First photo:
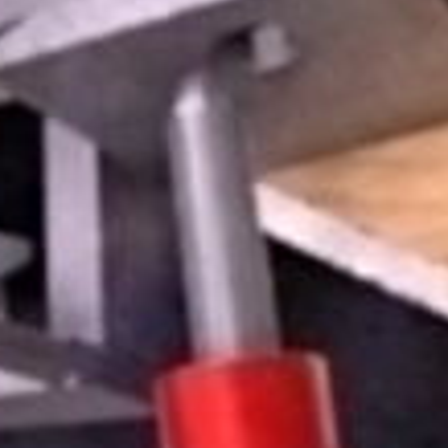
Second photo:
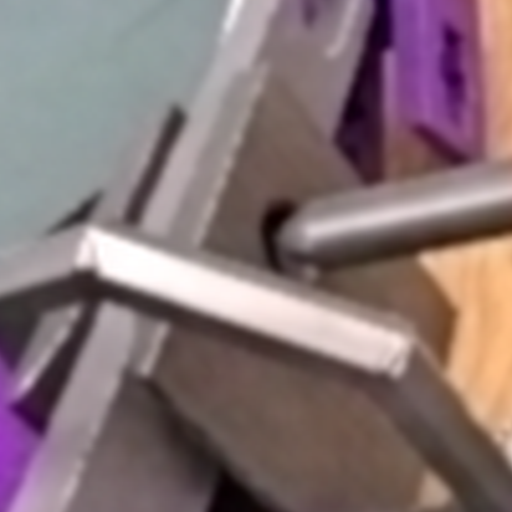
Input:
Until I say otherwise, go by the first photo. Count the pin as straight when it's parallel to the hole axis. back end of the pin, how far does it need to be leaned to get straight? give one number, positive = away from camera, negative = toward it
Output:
-4°

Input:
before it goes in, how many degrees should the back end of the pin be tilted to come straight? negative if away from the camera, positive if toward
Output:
+4°

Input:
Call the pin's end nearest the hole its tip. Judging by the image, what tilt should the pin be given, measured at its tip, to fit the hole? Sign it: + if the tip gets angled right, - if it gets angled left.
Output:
3°

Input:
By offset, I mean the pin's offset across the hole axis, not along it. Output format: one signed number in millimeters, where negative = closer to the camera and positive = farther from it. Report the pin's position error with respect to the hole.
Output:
-1.8

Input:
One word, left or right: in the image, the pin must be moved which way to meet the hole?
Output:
right

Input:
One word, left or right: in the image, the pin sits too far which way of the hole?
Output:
left
